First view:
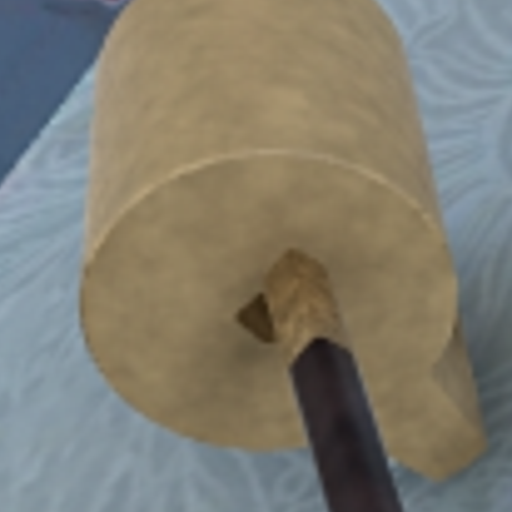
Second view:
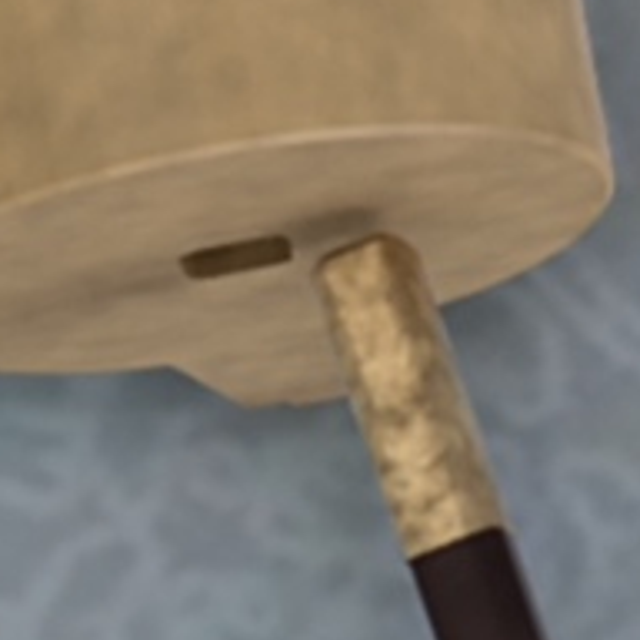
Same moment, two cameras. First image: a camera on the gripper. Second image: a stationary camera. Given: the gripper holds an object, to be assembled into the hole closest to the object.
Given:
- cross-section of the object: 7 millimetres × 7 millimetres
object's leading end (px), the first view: [293, 273]
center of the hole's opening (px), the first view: [270, 316]
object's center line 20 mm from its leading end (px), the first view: [319, 356]
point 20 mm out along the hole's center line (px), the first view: [277, 413]
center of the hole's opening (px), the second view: [237, 257]
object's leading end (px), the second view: [358, 251]
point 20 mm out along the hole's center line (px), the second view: [287, 539]
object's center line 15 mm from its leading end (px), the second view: [428, 455]
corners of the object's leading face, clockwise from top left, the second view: [297, 260], [392, 221], [419, 242], [325, 280]
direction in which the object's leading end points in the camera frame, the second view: [-0.31, -0.92, 0.24]
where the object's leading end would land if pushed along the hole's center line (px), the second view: [352, 216]
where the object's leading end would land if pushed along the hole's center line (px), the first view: [292, 261]

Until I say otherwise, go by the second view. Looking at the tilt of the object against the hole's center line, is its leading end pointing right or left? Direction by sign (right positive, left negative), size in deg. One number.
-8

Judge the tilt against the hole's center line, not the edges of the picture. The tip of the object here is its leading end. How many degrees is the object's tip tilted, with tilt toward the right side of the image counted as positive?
-8°

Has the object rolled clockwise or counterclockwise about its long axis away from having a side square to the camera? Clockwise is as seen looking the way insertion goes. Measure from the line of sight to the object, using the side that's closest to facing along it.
counterclockwise

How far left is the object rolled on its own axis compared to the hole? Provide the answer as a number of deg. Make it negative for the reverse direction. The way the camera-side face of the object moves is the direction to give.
8

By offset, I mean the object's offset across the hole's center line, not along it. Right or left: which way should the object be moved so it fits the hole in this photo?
left

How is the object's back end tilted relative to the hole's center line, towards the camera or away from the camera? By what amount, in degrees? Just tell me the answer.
1° towards

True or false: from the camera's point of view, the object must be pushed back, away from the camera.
True
